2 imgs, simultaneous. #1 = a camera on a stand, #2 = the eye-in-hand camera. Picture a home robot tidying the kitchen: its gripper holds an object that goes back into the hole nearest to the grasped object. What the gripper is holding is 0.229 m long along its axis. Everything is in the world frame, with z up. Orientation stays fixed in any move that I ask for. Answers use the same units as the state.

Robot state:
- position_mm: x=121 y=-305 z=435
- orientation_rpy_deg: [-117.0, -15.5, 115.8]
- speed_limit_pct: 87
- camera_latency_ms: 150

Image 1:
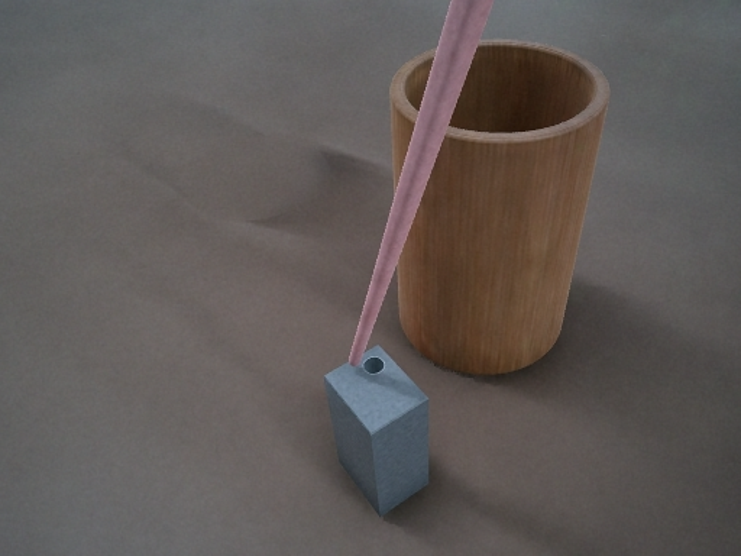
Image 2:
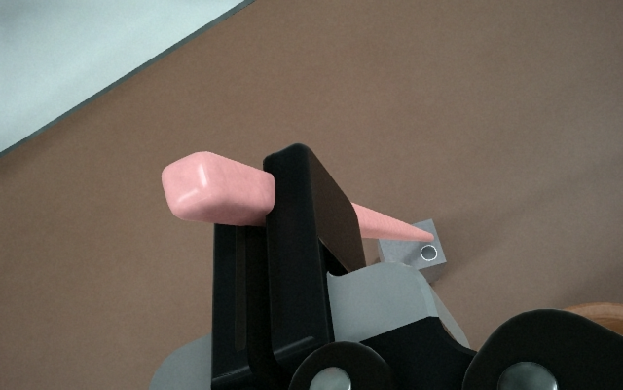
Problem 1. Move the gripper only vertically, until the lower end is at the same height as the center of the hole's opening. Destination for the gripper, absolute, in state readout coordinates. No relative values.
x=121 y=-305 z=432
